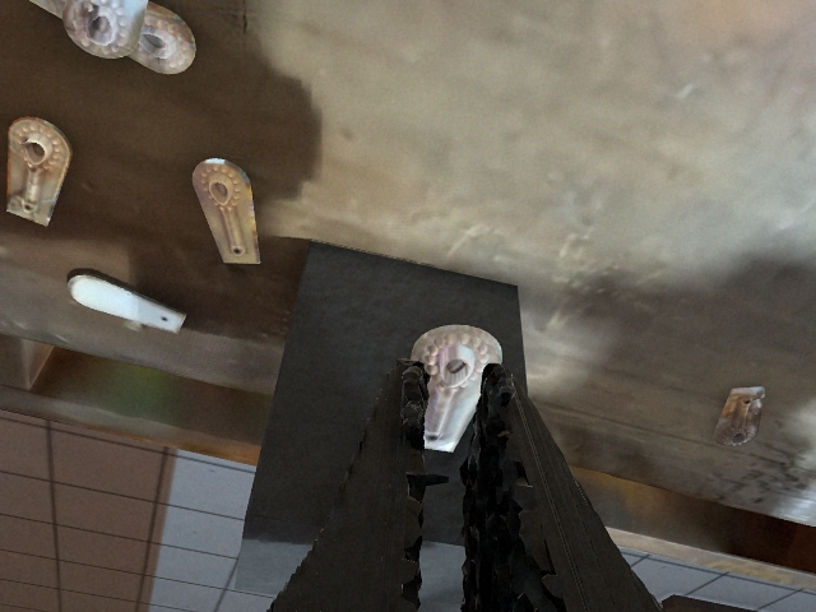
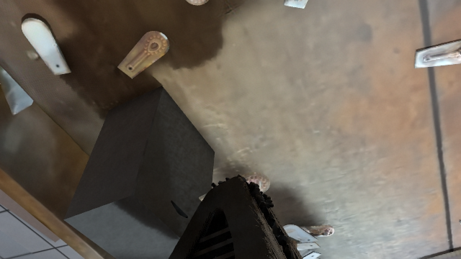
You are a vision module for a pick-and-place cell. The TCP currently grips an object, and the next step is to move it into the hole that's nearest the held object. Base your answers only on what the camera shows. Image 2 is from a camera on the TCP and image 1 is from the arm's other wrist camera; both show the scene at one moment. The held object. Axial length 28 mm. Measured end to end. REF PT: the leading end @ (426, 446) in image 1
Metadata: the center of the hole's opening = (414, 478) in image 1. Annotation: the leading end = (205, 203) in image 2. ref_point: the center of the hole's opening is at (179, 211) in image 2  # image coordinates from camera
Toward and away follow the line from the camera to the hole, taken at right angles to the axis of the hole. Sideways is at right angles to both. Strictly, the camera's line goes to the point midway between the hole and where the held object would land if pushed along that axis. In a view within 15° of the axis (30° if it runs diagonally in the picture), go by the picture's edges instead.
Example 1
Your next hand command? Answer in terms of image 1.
Swing the object's tail end 4.3° right, pivoting on its leading end. Shift the object 1 mm right and 2 mm away from the camera. Then push it straight in.

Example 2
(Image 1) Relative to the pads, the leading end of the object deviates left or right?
left

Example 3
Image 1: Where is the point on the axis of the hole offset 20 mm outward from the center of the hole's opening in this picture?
(447, 415)

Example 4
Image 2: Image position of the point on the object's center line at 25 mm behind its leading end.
(260, 181)

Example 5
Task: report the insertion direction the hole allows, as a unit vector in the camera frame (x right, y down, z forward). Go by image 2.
[-0.88, 0.34, 0.34]

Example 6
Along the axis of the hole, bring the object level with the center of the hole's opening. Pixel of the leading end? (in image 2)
(176, 212)

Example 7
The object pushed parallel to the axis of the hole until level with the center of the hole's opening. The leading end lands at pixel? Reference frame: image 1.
(405, 486)
